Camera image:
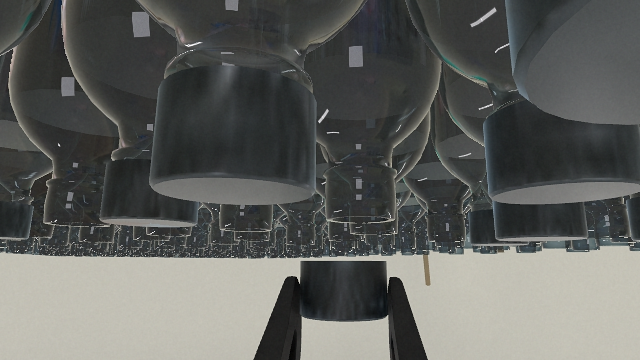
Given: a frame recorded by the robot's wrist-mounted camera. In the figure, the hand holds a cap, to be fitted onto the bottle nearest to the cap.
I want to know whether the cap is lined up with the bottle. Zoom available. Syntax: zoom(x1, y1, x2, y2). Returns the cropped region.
zoom(250, 190, 420, 360)
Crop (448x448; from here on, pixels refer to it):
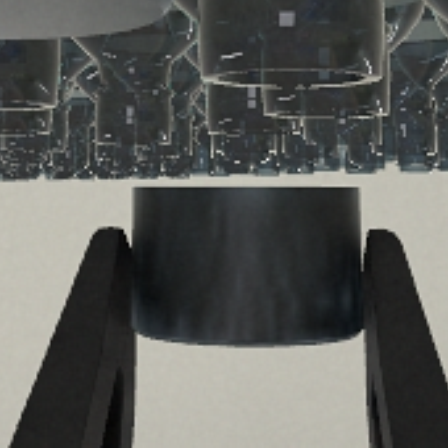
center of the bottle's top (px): (290, 78)
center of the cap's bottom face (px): (245, 187)
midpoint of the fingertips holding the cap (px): (246, 244)
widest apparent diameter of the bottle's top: 183 px
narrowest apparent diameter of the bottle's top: 19 px
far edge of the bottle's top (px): (288, 87)
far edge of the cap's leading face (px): (247, 188)
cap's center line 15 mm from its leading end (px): (246, 313)
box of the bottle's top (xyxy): [199, 68, 382, 87]
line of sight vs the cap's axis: 89.6°
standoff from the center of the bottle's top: 14.4 mm
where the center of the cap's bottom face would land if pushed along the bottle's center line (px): (245, 71)
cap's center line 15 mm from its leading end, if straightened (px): (246, 313)
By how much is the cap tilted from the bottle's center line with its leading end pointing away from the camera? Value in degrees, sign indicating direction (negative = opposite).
0.2
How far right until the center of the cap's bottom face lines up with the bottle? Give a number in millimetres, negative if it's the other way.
5.9
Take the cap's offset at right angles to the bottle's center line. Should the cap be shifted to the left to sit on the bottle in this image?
No
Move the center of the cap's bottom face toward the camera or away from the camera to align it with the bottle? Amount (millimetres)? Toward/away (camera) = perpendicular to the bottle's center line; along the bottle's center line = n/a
Hard to tell from this view: probably between 5.0 mm away and 19.0 mm away. A closer look or another angle would help.
